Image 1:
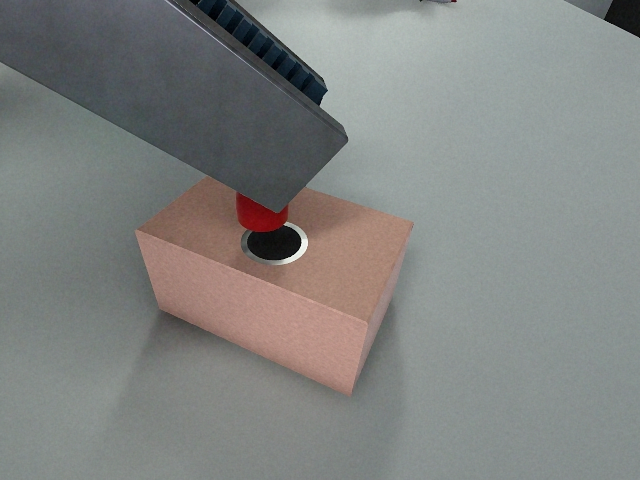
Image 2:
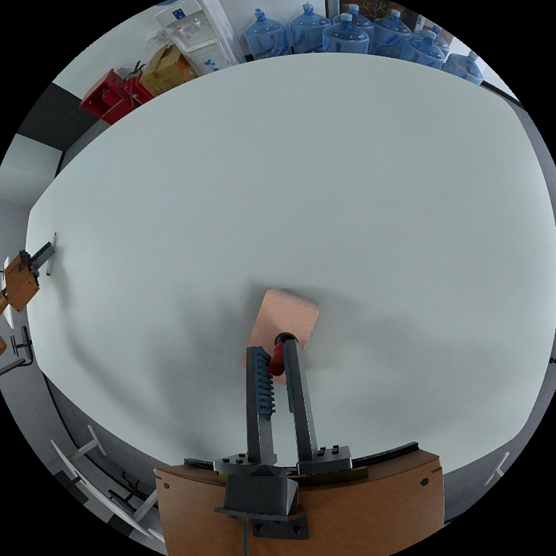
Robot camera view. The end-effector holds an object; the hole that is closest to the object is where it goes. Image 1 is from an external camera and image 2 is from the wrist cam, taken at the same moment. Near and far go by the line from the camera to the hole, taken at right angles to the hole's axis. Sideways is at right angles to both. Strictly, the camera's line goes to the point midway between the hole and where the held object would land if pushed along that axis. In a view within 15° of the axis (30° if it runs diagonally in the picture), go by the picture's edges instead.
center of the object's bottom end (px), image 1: (263, 215)
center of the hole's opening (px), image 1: (274, 241)
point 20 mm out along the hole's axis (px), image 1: (273, 182)
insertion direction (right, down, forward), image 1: [-0.07, 0.74, 0.66]
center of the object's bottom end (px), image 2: (283, 350)
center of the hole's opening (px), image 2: (286, 343)
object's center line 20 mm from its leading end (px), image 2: (279, 361)
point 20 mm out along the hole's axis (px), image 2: (282, 352)
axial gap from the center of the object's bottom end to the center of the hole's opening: 8.0 mm
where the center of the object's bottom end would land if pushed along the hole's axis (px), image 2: (284, 347)
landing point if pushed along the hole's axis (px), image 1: (263, 237)

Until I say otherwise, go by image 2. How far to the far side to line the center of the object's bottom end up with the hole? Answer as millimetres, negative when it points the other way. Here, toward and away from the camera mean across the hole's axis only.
-3.6

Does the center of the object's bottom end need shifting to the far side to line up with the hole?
no

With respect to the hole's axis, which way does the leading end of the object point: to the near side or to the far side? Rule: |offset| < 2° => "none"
none
